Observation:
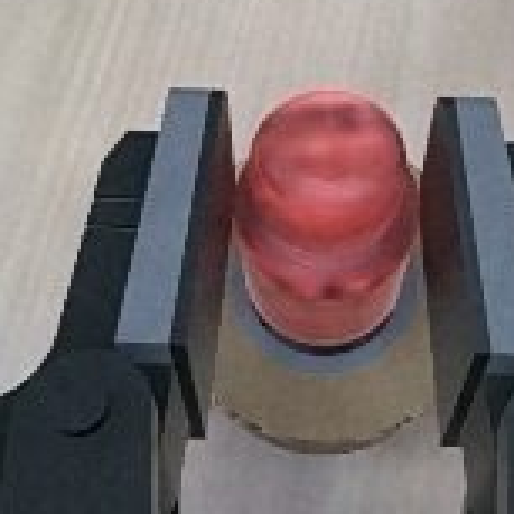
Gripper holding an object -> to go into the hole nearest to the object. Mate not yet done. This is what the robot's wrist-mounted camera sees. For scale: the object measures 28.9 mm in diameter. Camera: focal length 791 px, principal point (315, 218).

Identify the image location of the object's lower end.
(323, 270)
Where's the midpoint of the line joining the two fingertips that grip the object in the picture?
(328, 180)
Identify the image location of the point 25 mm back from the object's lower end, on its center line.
(325, 224)
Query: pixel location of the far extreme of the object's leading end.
(325, 198)
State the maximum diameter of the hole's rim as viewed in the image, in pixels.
152 px
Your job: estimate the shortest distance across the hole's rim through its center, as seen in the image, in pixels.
145 px
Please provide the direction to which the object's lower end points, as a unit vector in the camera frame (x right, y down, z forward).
[0.00, 0.35, 0.94]
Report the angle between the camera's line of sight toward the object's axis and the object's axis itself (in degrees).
17 degrees
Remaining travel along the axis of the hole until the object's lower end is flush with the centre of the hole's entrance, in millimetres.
Hard to tell from this far: probably 7 to 24 mm. A closer look would settle it.
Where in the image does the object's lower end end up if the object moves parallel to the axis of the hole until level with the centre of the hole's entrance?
(323, 288)
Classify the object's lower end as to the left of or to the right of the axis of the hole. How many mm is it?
0 mm
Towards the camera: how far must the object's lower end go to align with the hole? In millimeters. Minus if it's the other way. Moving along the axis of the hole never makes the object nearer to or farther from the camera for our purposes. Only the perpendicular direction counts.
-2
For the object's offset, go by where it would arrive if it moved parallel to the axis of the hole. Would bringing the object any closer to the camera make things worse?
Yes
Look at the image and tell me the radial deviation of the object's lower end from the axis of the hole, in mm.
2 mm
